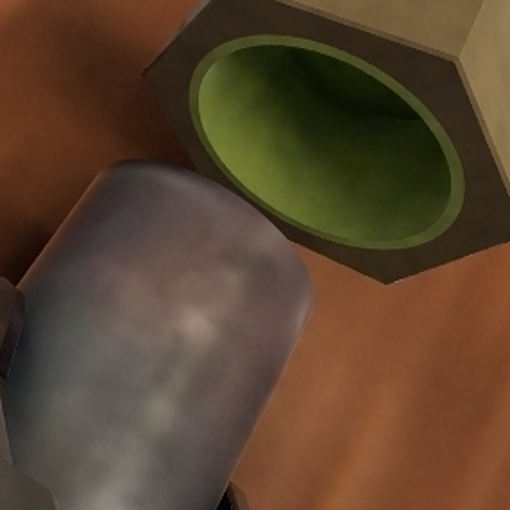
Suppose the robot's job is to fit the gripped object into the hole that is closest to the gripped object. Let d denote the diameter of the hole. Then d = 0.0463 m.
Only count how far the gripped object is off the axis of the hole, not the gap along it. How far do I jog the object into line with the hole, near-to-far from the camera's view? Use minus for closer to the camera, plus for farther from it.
-19 mm
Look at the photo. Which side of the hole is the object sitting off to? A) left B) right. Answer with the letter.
A
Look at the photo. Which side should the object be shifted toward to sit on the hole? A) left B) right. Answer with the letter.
B
